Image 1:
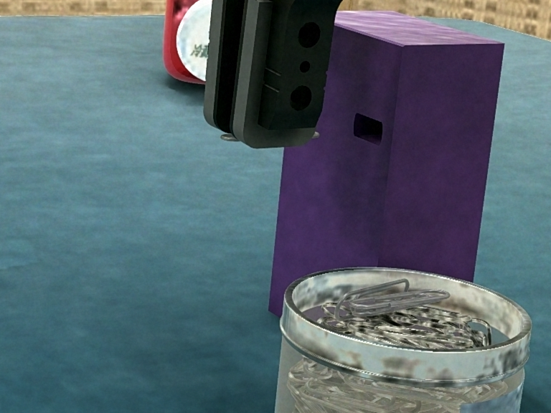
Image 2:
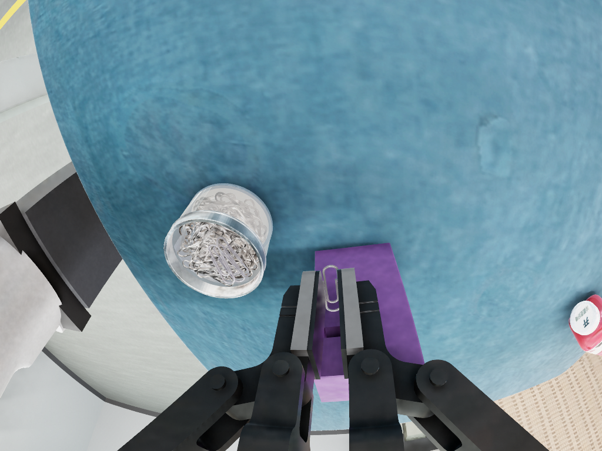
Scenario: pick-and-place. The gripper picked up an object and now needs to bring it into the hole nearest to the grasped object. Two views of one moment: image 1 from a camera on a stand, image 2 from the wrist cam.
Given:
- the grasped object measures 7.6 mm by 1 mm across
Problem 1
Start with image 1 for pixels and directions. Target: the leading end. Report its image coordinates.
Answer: [316, 133]

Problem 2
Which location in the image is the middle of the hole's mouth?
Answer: [367, 129]

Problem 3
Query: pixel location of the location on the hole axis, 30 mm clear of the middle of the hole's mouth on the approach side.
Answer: [274, 133]

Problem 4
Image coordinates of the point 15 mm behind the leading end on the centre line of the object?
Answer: [269, 136]

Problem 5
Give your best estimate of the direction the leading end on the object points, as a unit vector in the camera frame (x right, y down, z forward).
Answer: [0.84, -0.07, 0.54]

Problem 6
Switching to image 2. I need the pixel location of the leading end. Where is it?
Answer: [334, 311]

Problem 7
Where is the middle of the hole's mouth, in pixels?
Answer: [336, 331]

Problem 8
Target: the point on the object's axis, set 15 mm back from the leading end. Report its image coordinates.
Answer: [331, 289]

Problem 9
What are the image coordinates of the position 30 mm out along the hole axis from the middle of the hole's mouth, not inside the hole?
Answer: [330, 292]

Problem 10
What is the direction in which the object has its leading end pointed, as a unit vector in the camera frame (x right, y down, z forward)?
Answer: [0.16, 0.82, 0.55]

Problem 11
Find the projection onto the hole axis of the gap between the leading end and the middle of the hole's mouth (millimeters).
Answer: 16.2

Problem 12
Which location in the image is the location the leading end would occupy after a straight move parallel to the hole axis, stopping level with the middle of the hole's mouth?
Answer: [337, 330]

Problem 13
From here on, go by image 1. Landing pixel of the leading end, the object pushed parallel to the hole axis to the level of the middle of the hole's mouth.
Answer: [366, 131]

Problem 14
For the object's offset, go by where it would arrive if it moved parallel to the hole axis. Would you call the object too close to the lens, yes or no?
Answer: No

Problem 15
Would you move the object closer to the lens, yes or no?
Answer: Yes

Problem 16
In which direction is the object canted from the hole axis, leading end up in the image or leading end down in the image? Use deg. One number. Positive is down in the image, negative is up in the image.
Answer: 0

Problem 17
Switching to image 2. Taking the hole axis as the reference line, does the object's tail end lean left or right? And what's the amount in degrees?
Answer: 0°
